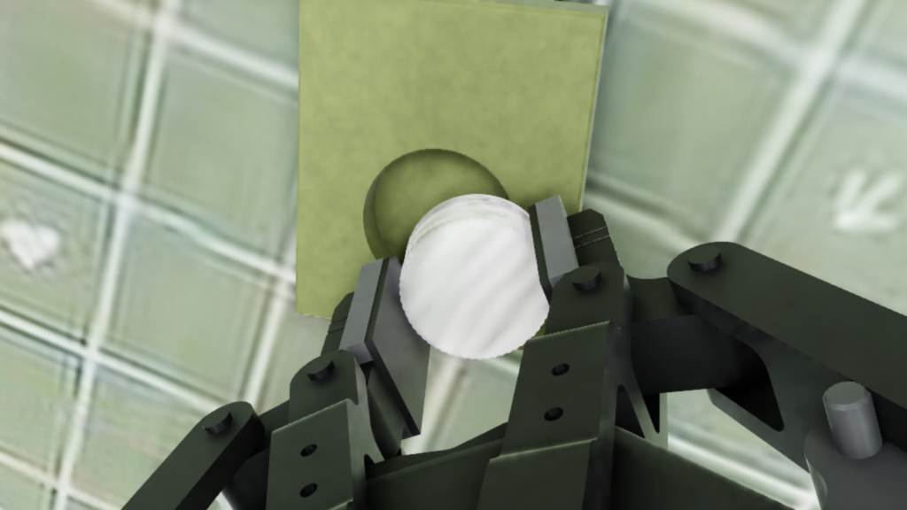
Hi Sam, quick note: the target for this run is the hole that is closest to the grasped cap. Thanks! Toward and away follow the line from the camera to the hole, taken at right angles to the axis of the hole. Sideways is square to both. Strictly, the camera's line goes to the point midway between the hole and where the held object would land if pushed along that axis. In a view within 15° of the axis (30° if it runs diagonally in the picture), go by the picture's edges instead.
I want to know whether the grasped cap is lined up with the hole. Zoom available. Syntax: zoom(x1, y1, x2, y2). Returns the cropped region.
zoom(270, 20, 740, 490)
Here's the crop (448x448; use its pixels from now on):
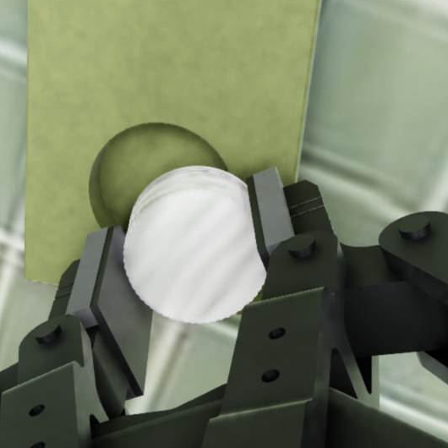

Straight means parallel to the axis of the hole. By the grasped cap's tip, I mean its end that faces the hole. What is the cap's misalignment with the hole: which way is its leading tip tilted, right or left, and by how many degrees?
Left, 8 degrees
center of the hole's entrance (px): (160, 195)
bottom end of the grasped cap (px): (198, 231)
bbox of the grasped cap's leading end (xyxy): [130, 165, 267, 292]
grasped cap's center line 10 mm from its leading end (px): (196, 248)
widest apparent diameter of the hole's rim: 149 px
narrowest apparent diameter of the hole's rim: 137 px
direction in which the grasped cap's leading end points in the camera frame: [0.05, -0.37, 0.93]
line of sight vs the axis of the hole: 22°
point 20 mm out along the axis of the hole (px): (140, 224)
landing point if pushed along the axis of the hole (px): (204, 218)
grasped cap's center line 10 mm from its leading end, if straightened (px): (189, 247)
